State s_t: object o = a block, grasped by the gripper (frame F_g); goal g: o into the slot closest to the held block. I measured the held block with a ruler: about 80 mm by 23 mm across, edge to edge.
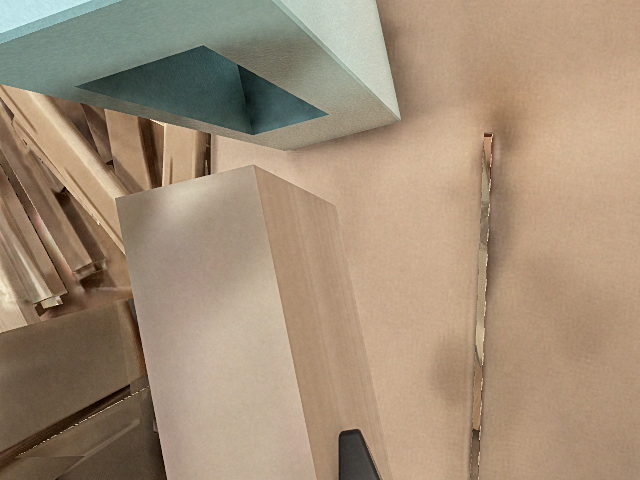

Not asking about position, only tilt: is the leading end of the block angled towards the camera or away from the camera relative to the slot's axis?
away

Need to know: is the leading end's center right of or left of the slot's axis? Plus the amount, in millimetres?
left, 0.1 mm

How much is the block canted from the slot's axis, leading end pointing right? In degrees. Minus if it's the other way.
0.9

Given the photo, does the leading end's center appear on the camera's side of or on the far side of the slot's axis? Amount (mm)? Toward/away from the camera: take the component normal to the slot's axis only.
camera's side, 3.6 mm

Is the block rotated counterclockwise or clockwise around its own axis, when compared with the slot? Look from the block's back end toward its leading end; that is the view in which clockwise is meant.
clockwise
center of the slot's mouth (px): [235, 104]
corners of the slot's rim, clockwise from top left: [73, 86], [203, 45], [329, 114], [252, 135]
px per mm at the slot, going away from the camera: 1.0
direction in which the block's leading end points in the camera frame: [-0.20, -0.98, 0.06]
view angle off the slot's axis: 76.8 degrees
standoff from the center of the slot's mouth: 22.8 mm
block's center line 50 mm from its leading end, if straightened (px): [305, 424]
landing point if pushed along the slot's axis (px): [234, 100]
